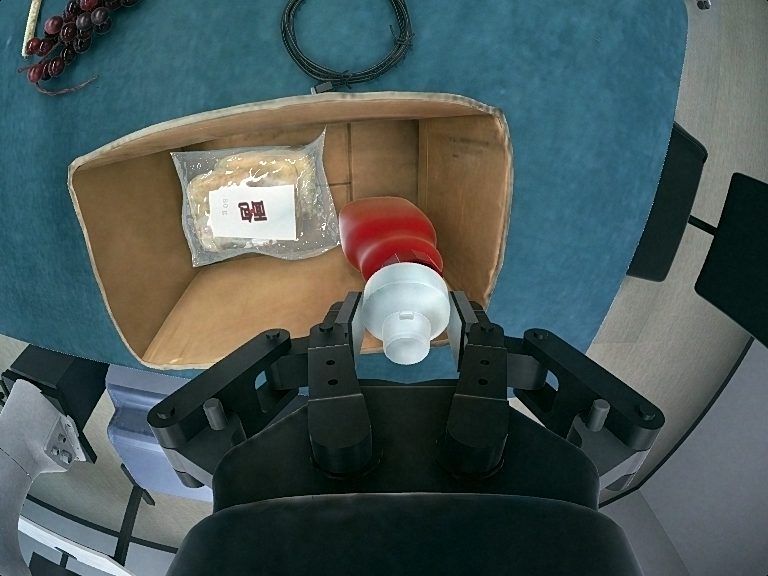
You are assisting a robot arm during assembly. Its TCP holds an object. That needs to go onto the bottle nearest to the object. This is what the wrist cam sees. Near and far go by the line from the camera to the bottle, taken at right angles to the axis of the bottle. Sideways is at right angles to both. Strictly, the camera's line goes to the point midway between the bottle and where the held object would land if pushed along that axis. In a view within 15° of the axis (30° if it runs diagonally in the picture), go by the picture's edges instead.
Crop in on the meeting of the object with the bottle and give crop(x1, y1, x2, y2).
crop(280, 230, 440, 390)
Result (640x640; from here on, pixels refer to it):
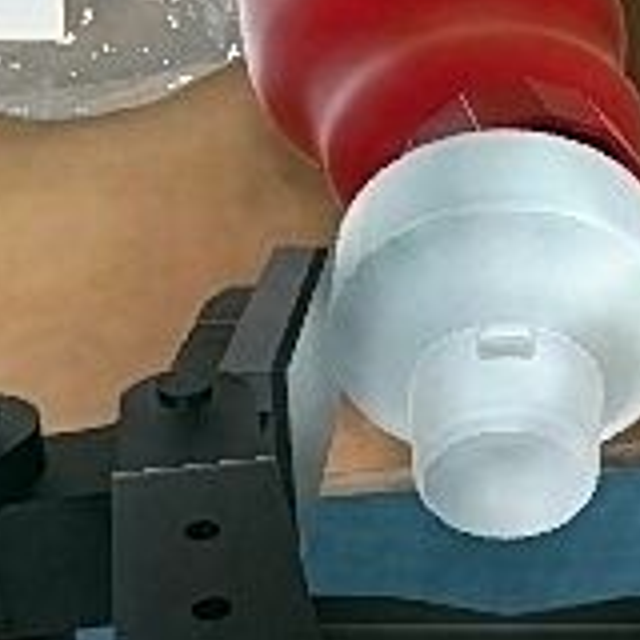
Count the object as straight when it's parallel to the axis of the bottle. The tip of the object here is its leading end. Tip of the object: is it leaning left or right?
Right.
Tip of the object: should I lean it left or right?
Left.
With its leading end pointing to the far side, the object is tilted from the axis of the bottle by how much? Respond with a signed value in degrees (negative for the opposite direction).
-6
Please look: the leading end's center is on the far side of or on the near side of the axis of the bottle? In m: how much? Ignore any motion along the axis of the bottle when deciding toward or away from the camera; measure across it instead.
near side, 0.0071 m
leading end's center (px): (503, 265)
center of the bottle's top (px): (533, 234)
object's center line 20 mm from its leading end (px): (505, 381)
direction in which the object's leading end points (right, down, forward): [0.04, -0.63, 0.78]
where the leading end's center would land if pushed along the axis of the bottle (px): (479, 209)
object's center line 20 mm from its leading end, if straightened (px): (542, 353)
